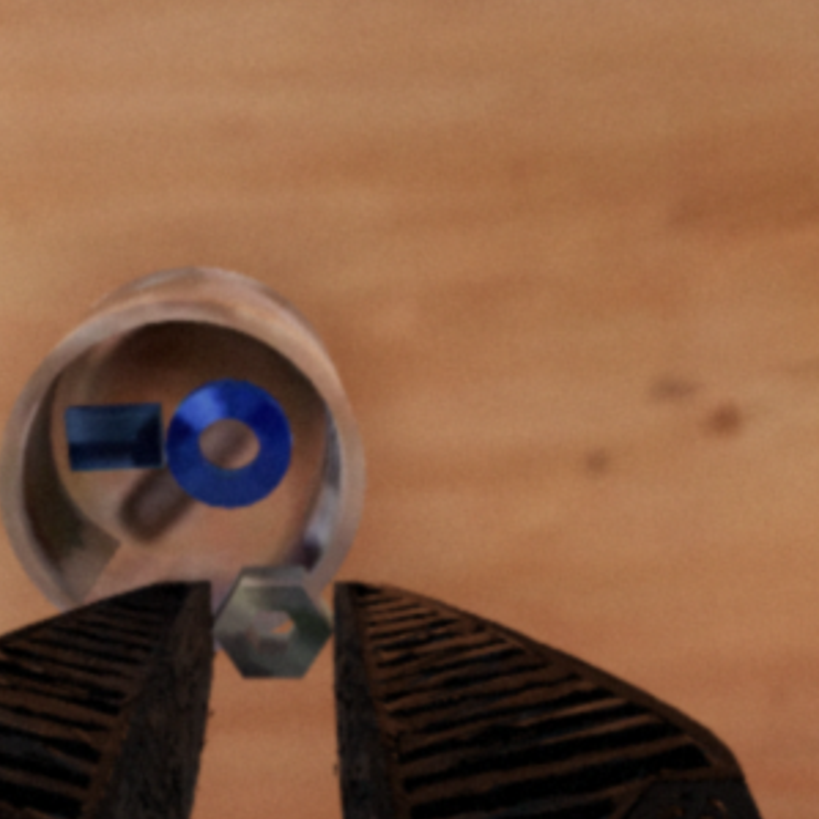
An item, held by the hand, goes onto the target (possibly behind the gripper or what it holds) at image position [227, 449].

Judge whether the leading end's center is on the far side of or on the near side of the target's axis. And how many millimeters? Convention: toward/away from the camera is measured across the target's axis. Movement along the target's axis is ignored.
far side, 9.7 mm
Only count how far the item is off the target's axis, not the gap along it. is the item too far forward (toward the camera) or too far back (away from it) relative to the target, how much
too far back, 9.7 mm
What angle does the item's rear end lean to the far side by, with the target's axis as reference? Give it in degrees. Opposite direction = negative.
2
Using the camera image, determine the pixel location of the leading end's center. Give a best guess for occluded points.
[273, 611]
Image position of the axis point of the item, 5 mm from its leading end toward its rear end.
[272, 633]
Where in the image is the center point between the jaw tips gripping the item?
[273, 618]
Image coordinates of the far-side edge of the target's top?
[218, 508]
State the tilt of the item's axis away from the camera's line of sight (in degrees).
27°
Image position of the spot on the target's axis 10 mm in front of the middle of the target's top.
[221, 474]
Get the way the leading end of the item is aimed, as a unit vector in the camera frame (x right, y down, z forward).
[0.05, -0.44, 0.90]
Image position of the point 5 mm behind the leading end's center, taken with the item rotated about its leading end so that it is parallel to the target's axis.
[271, 631]
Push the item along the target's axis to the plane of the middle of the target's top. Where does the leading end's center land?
[281, 531]
